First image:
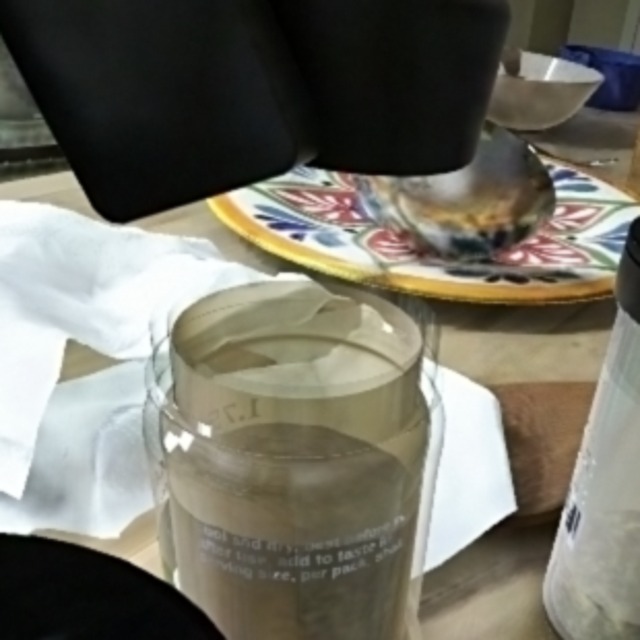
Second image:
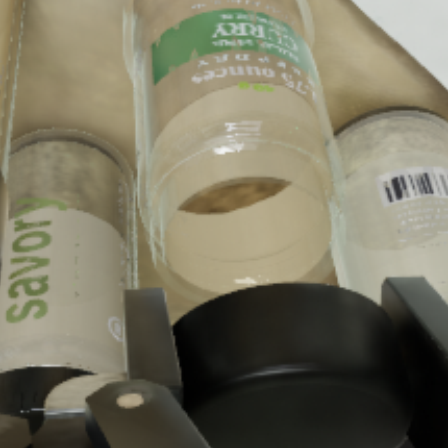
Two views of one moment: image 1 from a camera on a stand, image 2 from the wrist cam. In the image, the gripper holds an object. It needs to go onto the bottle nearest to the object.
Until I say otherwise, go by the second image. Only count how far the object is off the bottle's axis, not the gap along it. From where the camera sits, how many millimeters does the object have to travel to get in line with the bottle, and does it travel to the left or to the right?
1.9 mm, to the left
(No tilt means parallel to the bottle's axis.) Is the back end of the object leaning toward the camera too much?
No
